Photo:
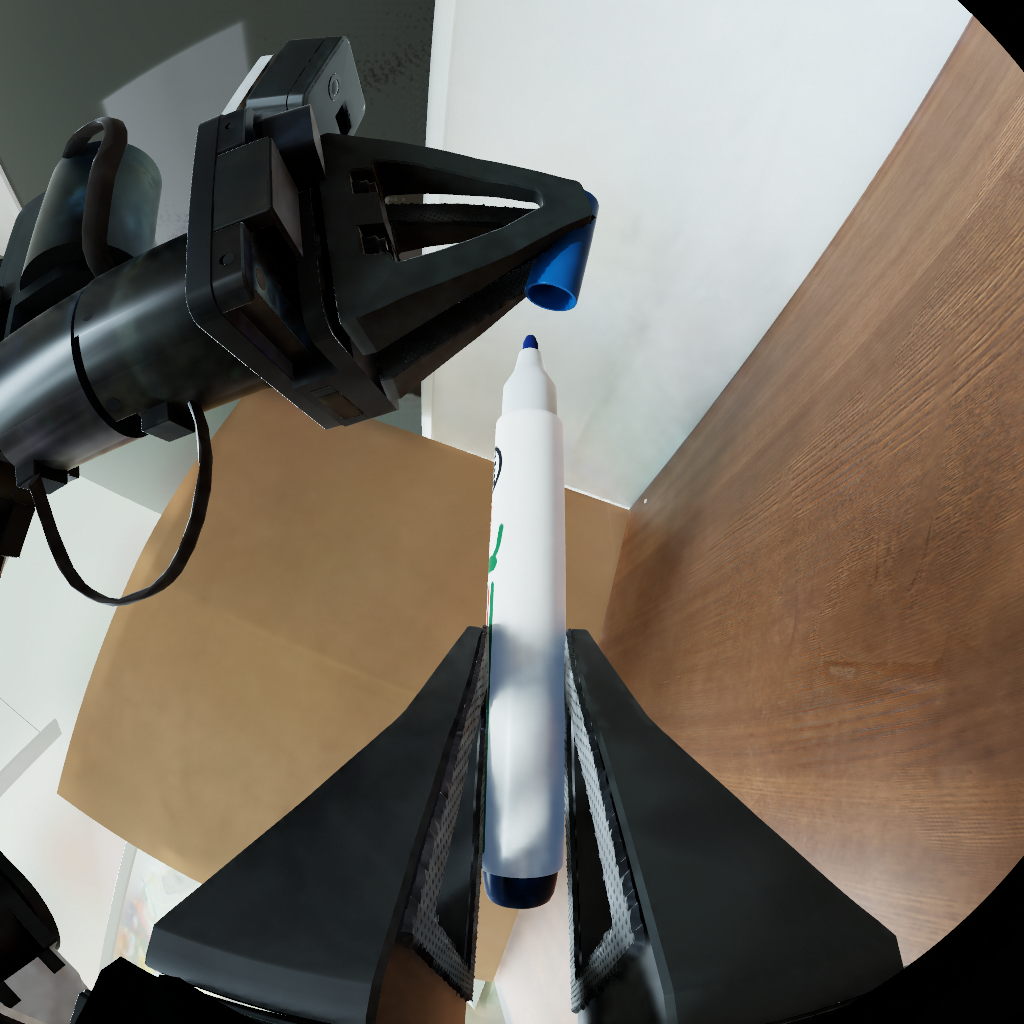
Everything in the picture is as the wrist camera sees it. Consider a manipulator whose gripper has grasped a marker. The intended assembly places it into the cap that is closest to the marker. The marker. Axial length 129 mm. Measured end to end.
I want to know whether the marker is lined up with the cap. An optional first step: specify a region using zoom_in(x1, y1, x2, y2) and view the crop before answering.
zoom_in(400, 200, 650, 450)
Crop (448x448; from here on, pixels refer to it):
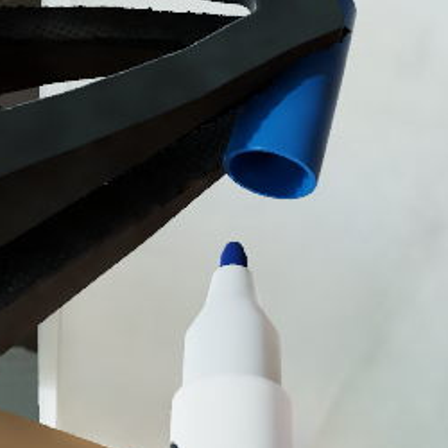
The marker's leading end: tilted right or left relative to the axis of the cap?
left
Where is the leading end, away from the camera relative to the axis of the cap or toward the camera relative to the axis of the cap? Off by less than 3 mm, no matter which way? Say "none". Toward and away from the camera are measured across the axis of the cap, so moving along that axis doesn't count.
toward
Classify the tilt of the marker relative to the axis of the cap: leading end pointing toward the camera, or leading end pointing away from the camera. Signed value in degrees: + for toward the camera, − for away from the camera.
-17
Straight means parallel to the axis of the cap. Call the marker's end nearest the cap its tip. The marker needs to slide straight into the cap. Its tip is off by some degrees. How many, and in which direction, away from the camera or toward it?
17 degrees, away from the camera.
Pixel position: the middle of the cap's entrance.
(270, 174)
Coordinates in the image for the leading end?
(233, 243)
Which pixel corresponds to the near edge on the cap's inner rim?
(276, 153)
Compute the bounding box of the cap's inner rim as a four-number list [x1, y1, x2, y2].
[228, 150, 311, 196]
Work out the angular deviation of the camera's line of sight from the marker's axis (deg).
49°
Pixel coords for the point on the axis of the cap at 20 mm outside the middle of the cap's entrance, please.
(240, 283)
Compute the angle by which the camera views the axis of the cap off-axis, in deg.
60°
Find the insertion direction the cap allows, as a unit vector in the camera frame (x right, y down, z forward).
[0.25, -0.96, 0.11]
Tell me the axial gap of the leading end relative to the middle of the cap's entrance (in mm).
18 mm
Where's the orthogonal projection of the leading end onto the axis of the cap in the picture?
(243, 269)
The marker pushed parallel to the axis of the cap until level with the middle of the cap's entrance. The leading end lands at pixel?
(261, 145)
